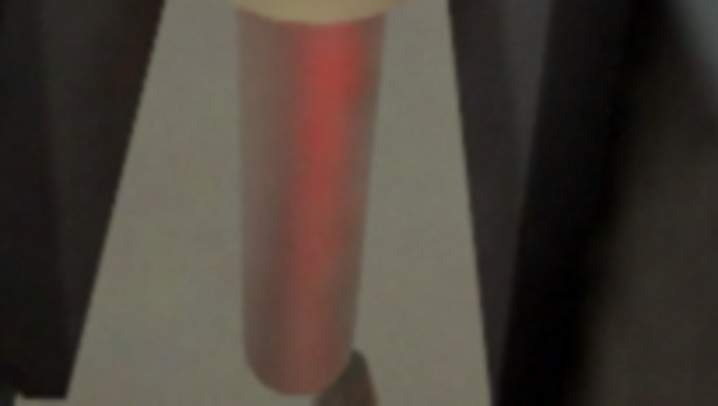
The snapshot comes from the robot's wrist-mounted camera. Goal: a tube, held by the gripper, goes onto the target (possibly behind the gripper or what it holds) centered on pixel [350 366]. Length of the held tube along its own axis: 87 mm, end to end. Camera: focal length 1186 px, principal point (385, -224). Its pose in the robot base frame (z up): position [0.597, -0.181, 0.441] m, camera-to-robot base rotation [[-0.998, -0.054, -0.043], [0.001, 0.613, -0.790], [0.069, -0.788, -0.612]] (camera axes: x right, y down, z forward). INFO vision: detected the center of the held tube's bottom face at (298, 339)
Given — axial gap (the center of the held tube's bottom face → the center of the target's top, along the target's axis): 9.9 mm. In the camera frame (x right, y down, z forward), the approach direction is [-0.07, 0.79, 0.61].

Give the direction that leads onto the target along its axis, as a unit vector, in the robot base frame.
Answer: [0.00, 0.00, -1.00]
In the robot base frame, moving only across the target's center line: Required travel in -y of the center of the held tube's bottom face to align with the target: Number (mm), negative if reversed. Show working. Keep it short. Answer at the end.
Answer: Move right ≈ 6.0 mm, along [-1.00, 0.04, 0.00]
Move away from the camera ≈ 2.2 mm, along [-0.04, -1.00, 0.00]
y: 6.0 × 0.04 + 2.2 × -1.0 = -2.0 mm
Answer: 2.0
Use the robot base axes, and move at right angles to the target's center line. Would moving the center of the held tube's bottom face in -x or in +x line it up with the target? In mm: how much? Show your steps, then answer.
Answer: Move right ≈ 6.0 mm, along [-1.00, 0.04, 0.00]
Move away from the camera ≈ 2.2 mm, along [-0.04, -1.00, 0.00]
x: 6.0 × -1.0 + 2.2 × -0.04 = -6.1 mm
Answer: -x, 6.1 mm
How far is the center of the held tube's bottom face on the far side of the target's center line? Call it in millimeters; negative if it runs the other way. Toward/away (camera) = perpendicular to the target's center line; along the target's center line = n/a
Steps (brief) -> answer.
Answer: Bottom at (298, 339), target at (350, 366)
Gap along the axis ≈ 9.9 mm
Pushed straight on, it lands at (296, 382)
Its miss has a component of 19.6 px towards the camera
Scale that way ≈ 8.8 px/mm
Offset = 19.6 / 8.8 = 2.2 mm
Answer: -2.2
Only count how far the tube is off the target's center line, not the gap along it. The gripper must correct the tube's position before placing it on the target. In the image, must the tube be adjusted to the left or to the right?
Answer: To the right
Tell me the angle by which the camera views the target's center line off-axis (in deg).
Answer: 26°
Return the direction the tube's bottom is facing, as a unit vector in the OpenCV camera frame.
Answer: [-0.07, 0.78, 0.62]
